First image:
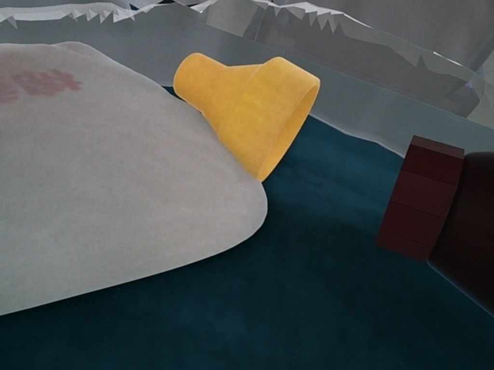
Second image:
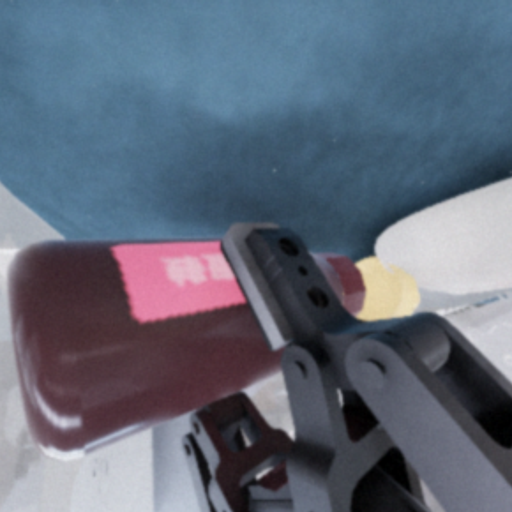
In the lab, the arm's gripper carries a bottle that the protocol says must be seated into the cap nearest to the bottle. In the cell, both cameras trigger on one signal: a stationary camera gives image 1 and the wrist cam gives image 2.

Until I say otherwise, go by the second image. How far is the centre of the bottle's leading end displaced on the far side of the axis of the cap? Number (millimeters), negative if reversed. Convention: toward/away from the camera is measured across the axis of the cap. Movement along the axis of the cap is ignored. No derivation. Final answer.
-8.3

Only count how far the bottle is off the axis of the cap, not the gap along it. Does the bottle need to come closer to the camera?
No.

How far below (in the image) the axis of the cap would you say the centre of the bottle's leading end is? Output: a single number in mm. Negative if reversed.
2.1

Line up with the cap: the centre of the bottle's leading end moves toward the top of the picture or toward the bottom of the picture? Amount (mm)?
Up, 2.1 mm

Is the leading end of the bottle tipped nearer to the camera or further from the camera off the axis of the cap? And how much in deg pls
Further, 7°

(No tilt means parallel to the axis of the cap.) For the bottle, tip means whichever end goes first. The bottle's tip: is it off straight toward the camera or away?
Away, by 7°.

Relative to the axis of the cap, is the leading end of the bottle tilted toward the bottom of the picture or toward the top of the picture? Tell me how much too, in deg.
Up, 13°

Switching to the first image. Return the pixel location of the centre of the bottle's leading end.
[393, 191]

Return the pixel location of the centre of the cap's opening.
[288, 134]

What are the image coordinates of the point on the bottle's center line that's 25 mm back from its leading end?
[475, 217]

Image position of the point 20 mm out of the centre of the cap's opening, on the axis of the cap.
[337, 163]

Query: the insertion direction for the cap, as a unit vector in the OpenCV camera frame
[-0.83, -0.53, 0.16]

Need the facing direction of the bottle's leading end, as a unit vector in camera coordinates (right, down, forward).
[-0.90, -0.32, 0.31]

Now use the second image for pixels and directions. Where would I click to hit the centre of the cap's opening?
[368, 291]

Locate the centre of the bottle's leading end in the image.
[333, 289]

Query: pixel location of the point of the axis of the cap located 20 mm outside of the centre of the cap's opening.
[346, 287]

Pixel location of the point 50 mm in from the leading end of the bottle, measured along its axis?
[256, 305]

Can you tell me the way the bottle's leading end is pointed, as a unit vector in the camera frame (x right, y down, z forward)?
[0.78, -0.12, 0.62]

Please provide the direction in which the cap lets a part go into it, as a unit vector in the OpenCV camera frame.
[0.83, 0.13, 0.54]

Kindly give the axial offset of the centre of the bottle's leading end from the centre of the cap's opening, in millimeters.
39.7 mm

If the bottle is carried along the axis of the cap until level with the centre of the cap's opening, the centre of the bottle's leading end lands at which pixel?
[379, 297]

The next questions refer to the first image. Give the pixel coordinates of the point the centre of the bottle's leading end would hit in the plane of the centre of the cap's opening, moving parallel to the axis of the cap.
[288, 127]

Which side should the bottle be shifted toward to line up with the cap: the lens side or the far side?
the far side

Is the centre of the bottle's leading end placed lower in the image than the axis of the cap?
No

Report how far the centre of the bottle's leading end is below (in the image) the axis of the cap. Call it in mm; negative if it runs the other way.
-1.8
